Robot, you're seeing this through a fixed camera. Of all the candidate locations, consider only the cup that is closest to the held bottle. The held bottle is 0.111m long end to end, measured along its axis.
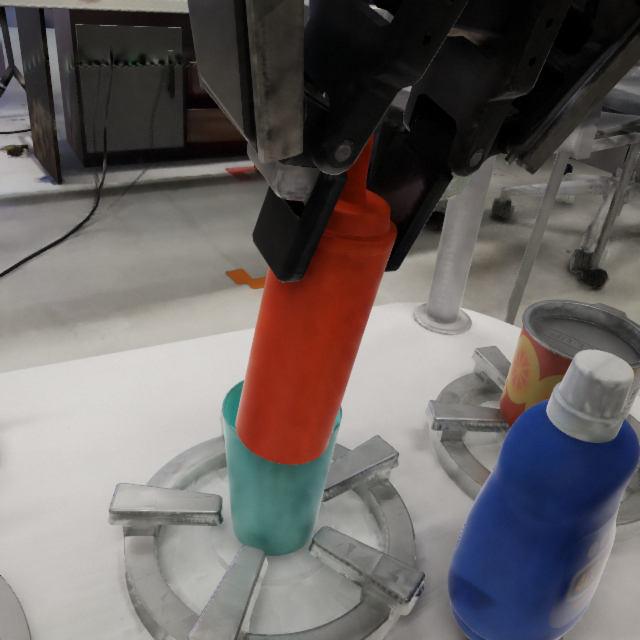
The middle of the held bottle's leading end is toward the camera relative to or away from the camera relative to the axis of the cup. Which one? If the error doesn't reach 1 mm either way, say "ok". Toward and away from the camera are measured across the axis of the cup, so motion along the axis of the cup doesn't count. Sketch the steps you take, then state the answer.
Bottom at [282, 430], cup at [282, 407]
Gap along the axis ≈ 6.5 mm
Pushed straight in, it lands at [281, 443]
Its miss has a component of 36.6 px toward the camera
Scale that way ≈ 1.73 px/mm
Offset = 36.6 / 1.73 = 21.2 mm
So: Toward
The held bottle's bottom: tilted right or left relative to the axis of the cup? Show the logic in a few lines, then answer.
Bottom at [282, 430]
50 mm back along its center line: [314, 315]
If it were straight, that would be at [291, 312]
The difference has a component of 22.3 px right
At about 3.09 px/mm, that's 22.3 / 3.09 = 7.2 mm
Its tail end leans asin(7.2 / 50) = 8° that way, so its bottom points left
So: Left
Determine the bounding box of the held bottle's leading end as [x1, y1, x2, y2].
[235, 399, 328, 465]
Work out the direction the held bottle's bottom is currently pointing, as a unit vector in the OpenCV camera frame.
[-0.23, 0.83, 0.50]
